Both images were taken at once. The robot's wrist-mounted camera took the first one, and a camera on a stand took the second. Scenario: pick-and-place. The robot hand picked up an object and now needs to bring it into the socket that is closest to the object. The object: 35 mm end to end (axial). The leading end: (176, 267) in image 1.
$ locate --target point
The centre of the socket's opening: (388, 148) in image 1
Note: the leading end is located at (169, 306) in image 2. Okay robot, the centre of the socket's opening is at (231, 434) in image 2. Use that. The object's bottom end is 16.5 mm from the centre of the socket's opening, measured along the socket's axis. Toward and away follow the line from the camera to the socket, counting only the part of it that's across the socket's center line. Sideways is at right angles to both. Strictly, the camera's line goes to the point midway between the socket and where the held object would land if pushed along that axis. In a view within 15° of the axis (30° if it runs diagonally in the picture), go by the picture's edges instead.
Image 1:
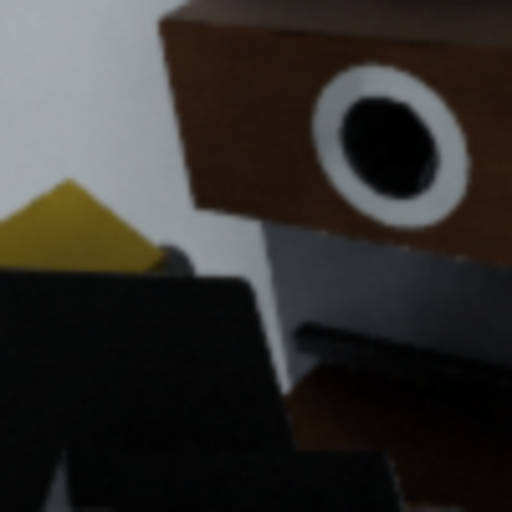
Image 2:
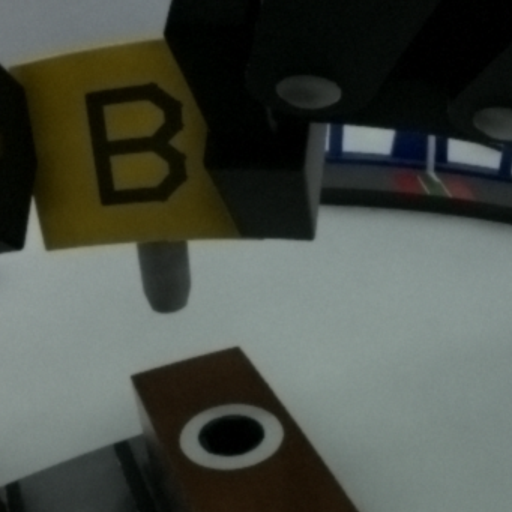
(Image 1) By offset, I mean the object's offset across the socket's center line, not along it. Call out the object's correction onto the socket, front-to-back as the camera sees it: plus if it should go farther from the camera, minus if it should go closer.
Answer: -9.8 mm
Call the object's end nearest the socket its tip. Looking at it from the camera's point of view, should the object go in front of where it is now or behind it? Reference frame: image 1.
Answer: front
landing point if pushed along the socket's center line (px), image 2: (184, 405)
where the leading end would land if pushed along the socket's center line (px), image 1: (295, 175)
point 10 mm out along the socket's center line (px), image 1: (319, 204)
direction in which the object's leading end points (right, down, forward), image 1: [0.63, -0.47, 0.62]
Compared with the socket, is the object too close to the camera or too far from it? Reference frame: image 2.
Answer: Too far
